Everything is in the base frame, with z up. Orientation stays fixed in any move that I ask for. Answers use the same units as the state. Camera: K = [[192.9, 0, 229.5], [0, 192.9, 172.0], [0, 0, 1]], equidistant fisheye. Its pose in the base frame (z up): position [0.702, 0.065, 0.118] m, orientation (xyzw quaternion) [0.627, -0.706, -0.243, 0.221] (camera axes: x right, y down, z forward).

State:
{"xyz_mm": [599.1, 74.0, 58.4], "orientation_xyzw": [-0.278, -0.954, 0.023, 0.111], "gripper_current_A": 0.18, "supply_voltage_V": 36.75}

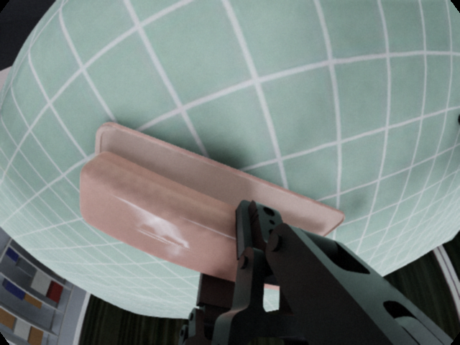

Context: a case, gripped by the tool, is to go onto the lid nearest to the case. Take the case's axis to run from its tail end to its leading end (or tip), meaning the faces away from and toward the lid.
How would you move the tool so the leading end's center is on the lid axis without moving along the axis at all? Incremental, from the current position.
[8.6, -1.5, 0.0]
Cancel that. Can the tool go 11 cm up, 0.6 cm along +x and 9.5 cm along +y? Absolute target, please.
[605.1, 169.0, 168.4]
